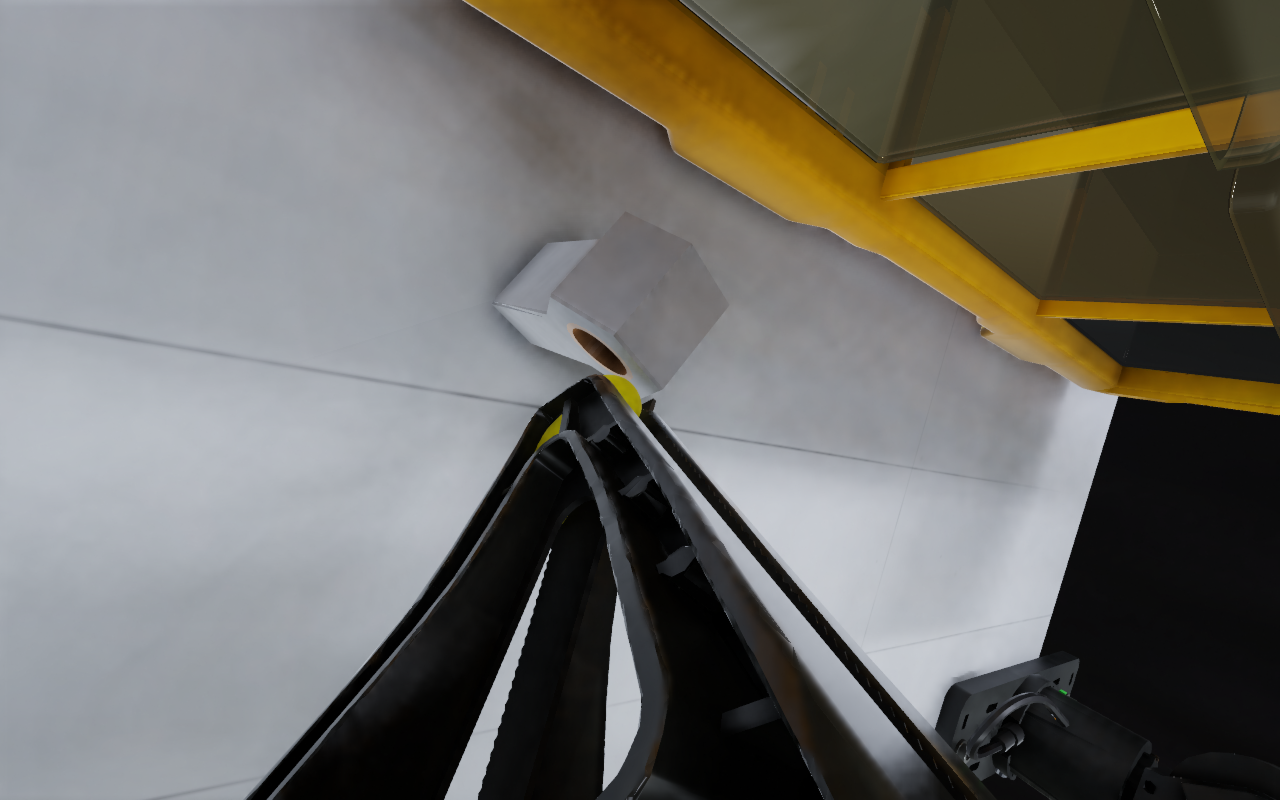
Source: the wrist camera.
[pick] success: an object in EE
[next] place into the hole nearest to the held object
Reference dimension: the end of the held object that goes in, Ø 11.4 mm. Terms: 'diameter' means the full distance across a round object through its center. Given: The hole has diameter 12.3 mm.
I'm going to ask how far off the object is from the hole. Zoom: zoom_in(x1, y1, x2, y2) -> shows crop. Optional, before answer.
zoom_in(530, 270, 760, 500)
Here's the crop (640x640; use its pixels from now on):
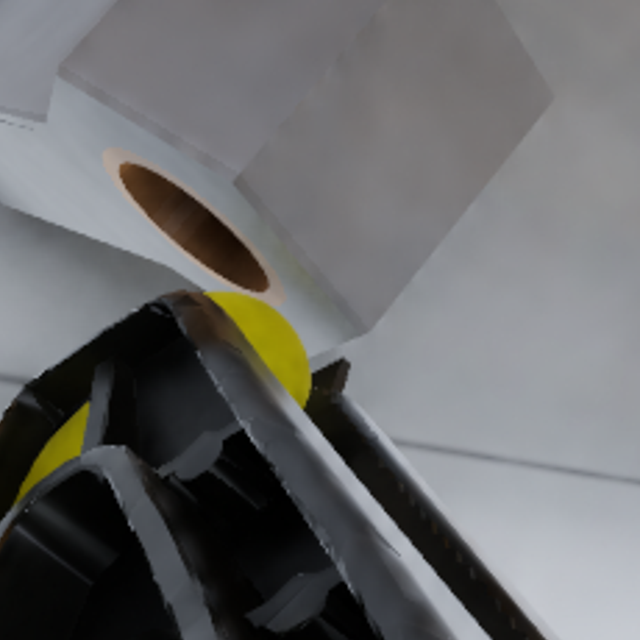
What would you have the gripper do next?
Move the object 7.1 mm left and 6.1 mm farther from the camera. Then push it straight in.
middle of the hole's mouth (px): (193, 229)
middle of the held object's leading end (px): (275, 312)
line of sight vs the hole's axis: 76°
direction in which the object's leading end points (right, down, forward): [0.60, -0.77, 0.19]
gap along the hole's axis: 2.2 mm
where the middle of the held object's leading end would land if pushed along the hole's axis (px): (297, 284)
